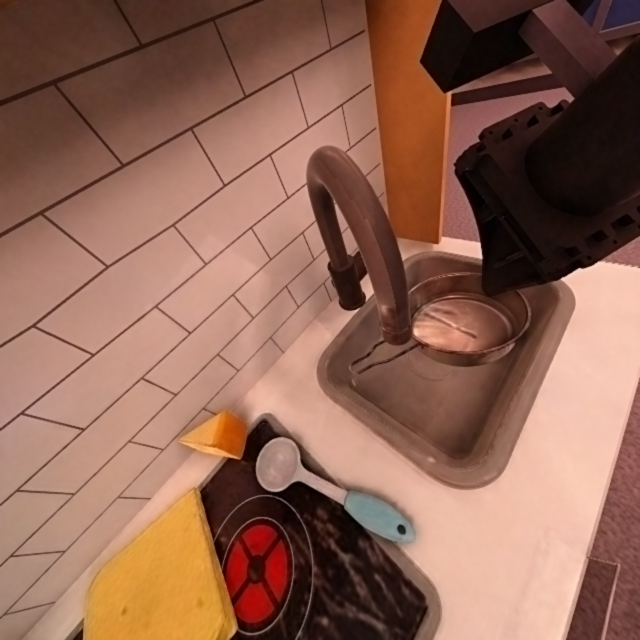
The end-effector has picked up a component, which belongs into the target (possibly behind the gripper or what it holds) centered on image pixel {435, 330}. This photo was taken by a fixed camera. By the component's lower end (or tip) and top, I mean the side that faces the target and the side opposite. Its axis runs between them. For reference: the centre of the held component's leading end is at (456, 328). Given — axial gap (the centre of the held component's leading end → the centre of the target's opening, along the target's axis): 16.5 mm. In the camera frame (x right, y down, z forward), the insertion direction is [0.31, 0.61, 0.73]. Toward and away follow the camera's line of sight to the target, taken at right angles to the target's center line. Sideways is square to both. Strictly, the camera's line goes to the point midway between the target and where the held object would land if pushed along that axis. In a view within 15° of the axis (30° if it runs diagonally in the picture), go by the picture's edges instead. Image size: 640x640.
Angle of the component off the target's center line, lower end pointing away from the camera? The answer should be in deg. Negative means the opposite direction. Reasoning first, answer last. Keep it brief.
If it were straight, the component would be seen about 36° from end-on
It's seen about 40° from end-on
Its top leans 40 - 36 = 4° further from the camera, so its lower end points nearer to the camera
So: -4
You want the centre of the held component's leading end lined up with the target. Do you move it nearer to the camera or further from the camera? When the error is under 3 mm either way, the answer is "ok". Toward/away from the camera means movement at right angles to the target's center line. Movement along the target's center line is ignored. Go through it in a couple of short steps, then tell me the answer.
Lower end at (456, 328), target at (435, 330)
Gap along the axis ≈ 16.5 mm
Pushed straight in, it lands at (455, 338)
Its miss has a component of 5.8 px nearer to the camera
Scale that way ≈ 0.8 px/mm
Offset = 5.8 / 0.8 = 7.2 mm
So: Further
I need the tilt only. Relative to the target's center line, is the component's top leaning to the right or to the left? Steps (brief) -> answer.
Lower end at (456, 328)
30 mm back along its center line: (458, 306)
If it were straight, that would be at (460, 308)
The difference has a component of 2.4 px to the left
At about 1.33 px/mm, that's 2.4 / 1.33 = 1.8 mm
Its top leans asin(1.8 / 30) = 3° that way, so its lower end points to the right
So: Left
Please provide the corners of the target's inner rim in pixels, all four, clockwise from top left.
(416, 250), (571, 281), (473, 490), (313, 373)
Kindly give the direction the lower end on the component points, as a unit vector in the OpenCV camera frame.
[0.34, 0.67, 0.66]
